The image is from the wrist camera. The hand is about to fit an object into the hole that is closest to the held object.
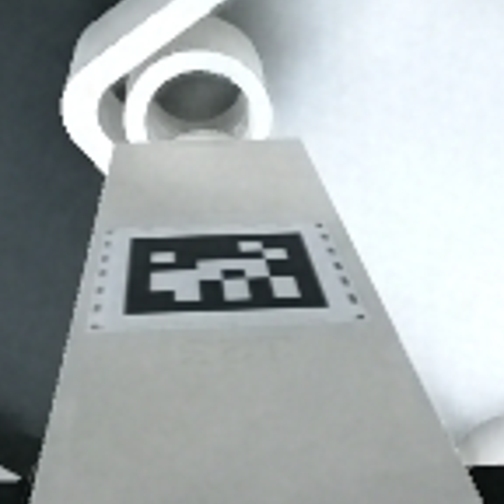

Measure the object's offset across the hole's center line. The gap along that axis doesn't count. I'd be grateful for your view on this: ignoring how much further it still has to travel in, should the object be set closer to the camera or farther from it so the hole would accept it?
farther
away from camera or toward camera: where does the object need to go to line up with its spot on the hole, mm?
away from camera, 1.8 mm
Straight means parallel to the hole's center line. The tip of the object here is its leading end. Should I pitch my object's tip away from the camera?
No.
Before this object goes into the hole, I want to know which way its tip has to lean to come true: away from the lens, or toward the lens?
Toward the lens
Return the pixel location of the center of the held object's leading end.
[204, 179]
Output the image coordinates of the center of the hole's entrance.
[199, 122]
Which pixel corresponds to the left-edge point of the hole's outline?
[144, 126]
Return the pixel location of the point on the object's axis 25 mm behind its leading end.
[209, 225]
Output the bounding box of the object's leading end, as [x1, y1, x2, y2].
[151, 128, 256, 228]
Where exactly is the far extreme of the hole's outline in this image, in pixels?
[203, 170]
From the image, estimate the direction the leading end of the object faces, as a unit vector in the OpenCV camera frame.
[-0.06, -0.28, 0.96]
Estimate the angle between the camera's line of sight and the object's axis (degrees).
18
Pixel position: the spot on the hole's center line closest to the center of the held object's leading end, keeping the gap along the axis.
[204, 187]
